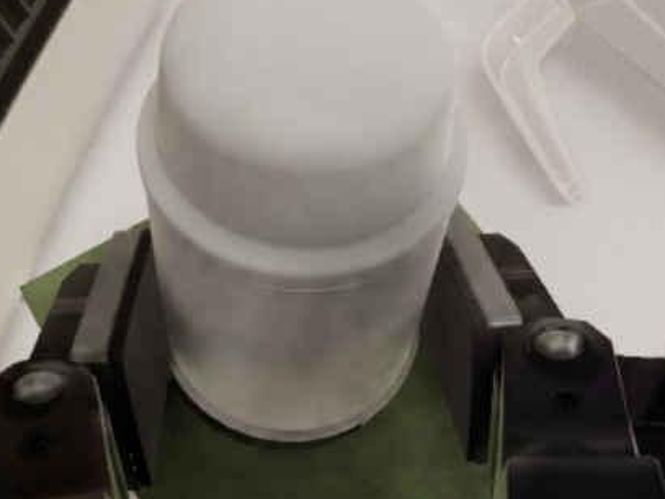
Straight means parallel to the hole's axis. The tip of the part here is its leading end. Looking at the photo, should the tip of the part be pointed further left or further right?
It should be pointed further left.

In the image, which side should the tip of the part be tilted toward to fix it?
Left

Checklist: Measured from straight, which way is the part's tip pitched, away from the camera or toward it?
The tip is pitched 7° toward the camera.

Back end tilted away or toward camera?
away
